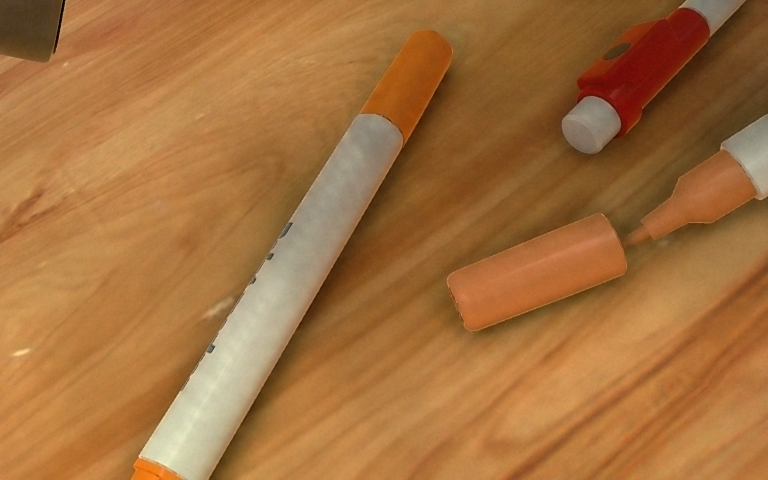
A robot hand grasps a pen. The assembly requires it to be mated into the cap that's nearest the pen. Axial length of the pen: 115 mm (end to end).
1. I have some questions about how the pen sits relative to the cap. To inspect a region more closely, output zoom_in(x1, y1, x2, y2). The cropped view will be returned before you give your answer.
zoom_in(560, 120, 760, 320)
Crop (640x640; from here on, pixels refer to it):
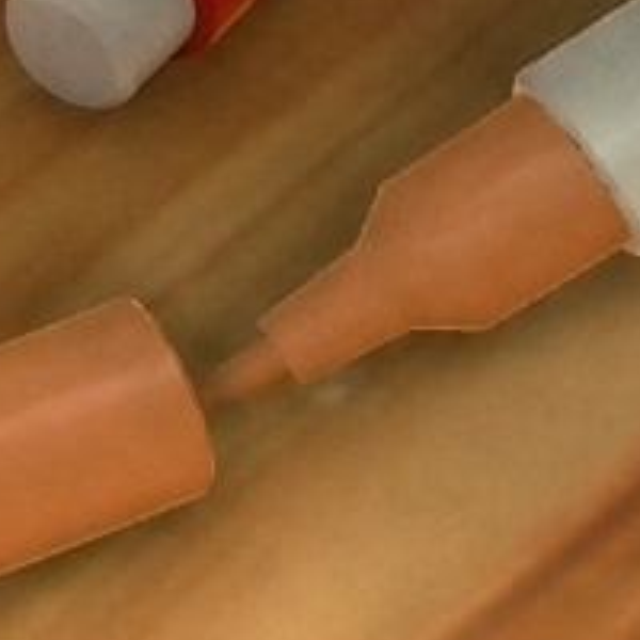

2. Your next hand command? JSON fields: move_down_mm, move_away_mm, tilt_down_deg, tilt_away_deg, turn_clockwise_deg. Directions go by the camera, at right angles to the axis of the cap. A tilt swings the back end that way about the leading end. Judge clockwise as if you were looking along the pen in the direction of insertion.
{"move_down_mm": -1.1, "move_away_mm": -1.9, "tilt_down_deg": 11, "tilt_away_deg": 16, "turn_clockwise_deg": 0}

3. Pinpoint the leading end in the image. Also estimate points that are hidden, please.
[204, 400]

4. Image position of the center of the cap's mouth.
[166, 394]

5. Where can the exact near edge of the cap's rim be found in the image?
[189, 384]

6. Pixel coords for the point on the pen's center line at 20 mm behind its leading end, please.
[510, 208]

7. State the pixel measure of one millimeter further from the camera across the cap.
4.5

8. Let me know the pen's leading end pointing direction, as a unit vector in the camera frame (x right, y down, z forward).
[-0.80, 0.55, 0.24]

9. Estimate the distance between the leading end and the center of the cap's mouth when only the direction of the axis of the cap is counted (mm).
2.4 mm

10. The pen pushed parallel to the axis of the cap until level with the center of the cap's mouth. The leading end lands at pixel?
[165, 415]
